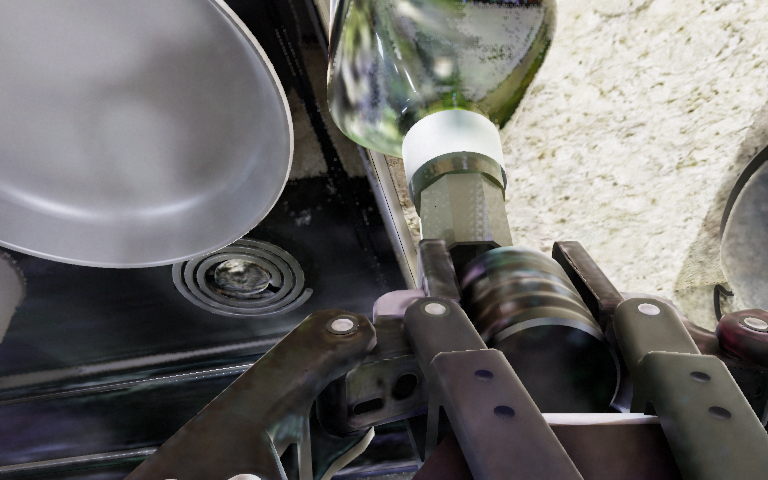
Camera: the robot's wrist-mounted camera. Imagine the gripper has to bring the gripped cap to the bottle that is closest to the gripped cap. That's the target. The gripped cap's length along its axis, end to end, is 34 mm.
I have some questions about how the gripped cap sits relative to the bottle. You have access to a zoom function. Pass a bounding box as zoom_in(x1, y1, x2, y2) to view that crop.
zoom_in(300, 50, 730, 480)
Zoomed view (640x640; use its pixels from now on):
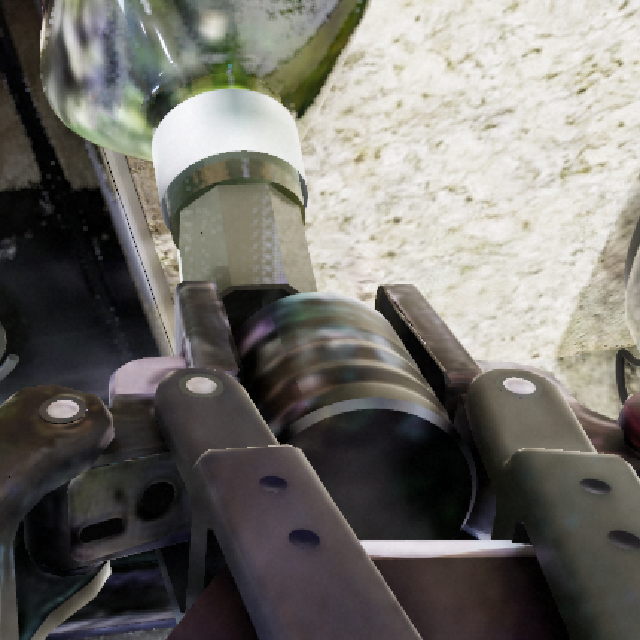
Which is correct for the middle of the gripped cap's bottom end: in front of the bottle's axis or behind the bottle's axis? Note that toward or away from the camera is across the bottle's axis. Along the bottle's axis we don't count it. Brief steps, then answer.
Leading end at [311, 375], bottle at [252, 325]
Gap along the axis ≈ 18.5 mm
Pushed straight on, it lands at [294, 290]
Its miss has a component of 28.2 px toward the viewer
Scale that way ≈ 3.33 px/mm
Offset = 28.2 / 3.33 = 8.5 mm
Answer: in front
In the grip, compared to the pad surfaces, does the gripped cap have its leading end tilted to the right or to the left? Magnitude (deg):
0°
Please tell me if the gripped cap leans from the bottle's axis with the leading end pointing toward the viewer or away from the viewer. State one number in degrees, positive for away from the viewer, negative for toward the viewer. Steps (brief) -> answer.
If it were straight, the gripped cap would be seen about 57° from end-on
It's seen about 31° from end-on
Its back end leans 57 - 31 = 26° toward the viewer, so its leading end points away from the viewer
Answer: 26
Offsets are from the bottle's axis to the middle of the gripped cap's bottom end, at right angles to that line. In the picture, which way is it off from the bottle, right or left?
right
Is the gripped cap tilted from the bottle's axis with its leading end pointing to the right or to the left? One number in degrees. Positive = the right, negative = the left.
-5
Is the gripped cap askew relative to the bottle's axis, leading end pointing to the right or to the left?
left
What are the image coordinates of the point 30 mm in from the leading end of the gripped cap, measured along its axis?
[354, 482]
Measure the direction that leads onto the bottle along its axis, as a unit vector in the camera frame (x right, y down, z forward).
[-0.03, -0.77, 0.64]
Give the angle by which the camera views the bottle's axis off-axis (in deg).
53°
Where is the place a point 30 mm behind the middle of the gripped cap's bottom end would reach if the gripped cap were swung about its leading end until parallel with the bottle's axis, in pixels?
[344, 546]
